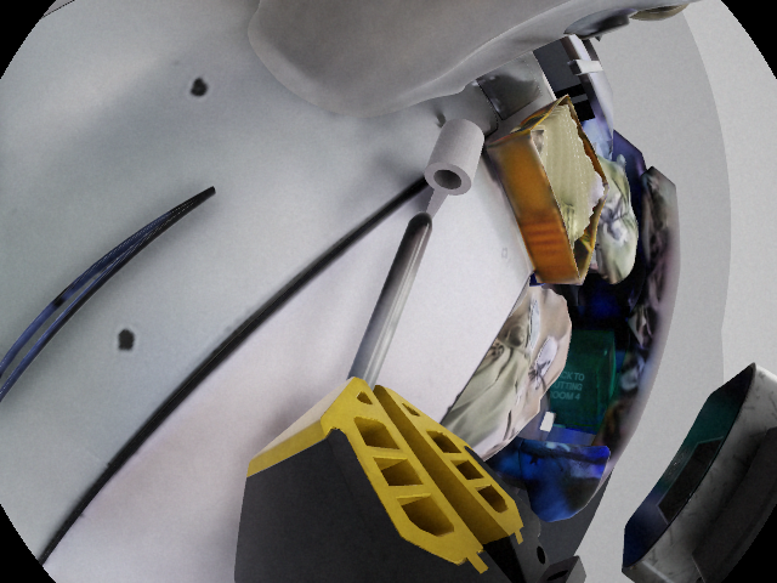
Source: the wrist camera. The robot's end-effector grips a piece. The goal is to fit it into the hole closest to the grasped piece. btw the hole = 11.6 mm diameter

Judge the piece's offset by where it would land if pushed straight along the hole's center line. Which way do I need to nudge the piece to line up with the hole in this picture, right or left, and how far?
Right, 3.7 mm

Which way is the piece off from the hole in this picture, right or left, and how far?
Left, 3.7 mm

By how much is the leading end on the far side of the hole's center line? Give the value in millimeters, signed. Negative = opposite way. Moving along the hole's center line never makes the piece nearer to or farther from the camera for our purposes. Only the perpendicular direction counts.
3.7

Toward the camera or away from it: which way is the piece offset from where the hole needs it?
Away

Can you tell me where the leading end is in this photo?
x=424, y=215

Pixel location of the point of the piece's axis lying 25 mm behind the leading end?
x=402, y=273

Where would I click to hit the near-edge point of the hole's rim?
x=450, y=170

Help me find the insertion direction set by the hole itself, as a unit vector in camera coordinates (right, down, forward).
[0.34, -0.90, 0.28]

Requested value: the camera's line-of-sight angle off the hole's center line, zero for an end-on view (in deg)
50

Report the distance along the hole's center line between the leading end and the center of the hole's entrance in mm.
17.8 mm

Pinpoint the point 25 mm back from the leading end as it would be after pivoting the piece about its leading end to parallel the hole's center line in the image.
x=403, y=273

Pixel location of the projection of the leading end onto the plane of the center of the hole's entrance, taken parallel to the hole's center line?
x=437, y=182
